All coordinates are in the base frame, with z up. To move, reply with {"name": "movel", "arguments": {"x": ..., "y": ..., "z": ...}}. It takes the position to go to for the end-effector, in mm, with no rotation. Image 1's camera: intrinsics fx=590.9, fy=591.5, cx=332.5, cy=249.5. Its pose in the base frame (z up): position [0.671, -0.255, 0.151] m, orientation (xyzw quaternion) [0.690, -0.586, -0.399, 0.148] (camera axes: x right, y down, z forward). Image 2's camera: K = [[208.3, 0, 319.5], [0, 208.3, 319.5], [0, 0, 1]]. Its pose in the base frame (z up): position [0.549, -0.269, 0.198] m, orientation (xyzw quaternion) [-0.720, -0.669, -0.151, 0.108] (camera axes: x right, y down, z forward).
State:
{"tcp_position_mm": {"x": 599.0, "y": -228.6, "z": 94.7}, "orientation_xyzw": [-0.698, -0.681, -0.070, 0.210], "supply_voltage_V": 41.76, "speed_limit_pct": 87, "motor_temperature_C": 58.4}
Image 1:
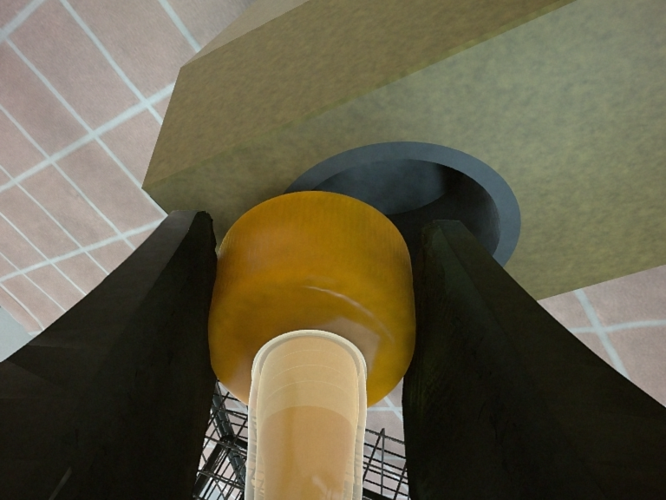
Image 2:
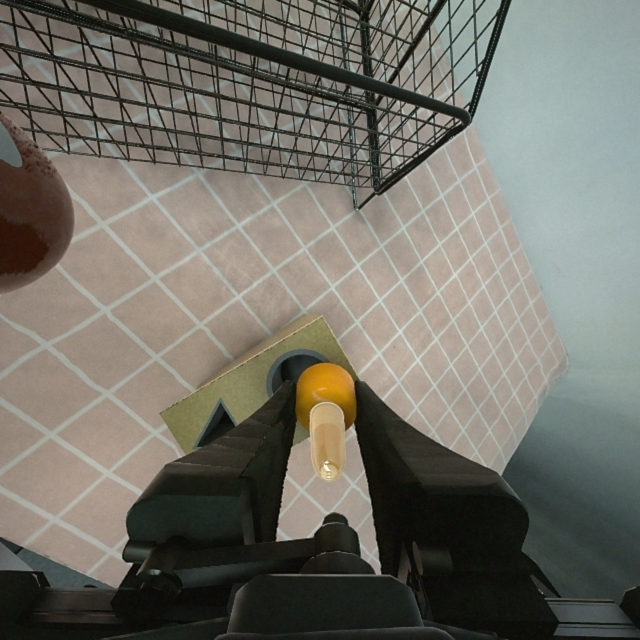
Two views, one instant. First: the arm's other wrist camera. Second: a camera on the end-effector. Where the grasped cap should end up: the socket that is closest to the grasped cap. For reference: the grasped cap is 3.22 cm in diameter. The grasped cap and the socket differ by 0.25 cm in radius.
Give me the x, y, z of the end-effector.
{"x": 599.0, "y": -228.6, "z": 94.7}
